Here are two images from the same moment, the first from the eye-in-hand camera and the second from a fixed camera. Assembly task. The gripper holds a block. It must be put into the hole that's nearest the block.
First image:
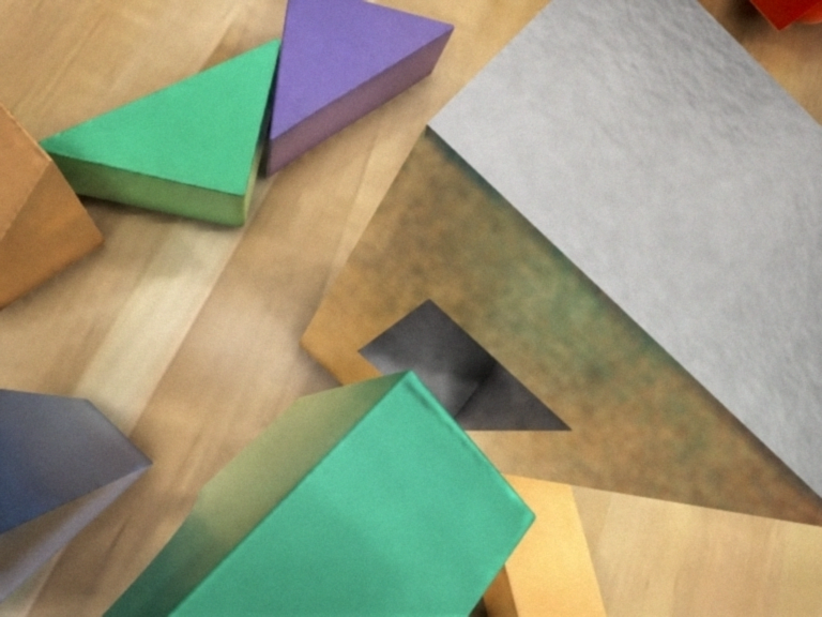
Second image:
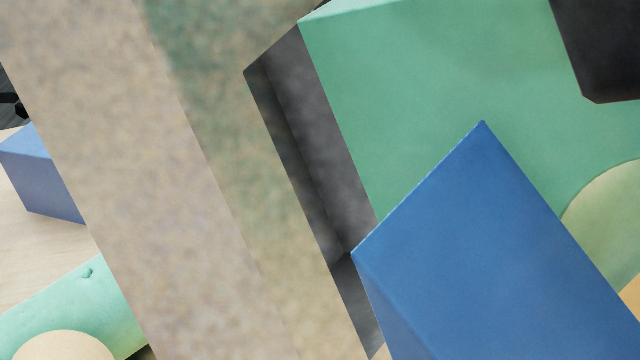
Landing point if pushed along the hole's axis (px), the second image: (340, 147)

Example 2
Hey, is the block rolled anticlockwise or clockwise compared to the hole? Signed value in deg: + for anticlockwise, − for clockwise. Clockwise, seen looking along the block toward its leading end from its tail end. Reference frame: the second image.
-7
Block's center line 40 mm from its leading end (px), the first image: (263, 582)

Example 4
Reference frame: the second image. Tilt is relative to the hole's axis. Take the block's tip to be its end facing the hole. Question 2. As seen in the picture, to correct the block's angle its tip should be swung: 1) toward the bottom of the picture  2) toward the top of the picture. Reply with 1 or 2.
2

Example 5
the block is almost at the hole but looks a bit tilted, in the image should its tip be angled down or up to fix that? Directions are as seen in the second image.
its tip should be angled up.
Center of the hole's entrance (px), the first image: (439, 381)

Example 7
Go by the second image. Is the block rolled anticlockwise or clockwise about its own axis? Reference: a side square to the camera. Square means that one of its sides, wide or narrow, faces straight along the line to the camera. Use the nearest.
Anticlockwise

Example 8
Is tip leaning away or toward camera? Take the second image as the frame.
away
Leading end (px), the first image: (392, 442)
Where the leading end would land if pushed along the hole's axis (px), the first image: (445, 375)
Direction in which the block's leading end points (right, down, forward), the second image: [-0.65, 0.04, 0.76]
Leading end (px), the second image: (415, 148)
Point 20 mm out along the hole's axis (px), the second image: (427, 176)

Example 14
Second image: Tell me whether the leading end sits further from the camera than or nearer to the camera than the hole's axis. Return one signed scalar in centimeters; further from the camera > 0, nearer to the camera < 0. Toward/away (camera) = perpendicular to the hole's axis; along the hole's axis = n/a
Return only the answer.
-0.58
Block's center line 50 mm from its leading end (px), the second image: (603, 132)
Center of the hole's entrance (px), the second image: (356, 175)
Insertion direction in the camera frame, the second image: [-0.76, -0.02, 0.65]
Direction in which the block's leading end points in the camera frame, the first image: [0.64, -0.61, 0.46]

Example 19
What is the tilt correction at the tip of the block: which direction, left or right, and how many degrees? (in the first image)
Left, 4°

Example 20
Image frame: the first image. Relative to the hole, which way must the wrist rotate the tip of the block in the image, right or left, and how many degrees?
Left, 4 degrees
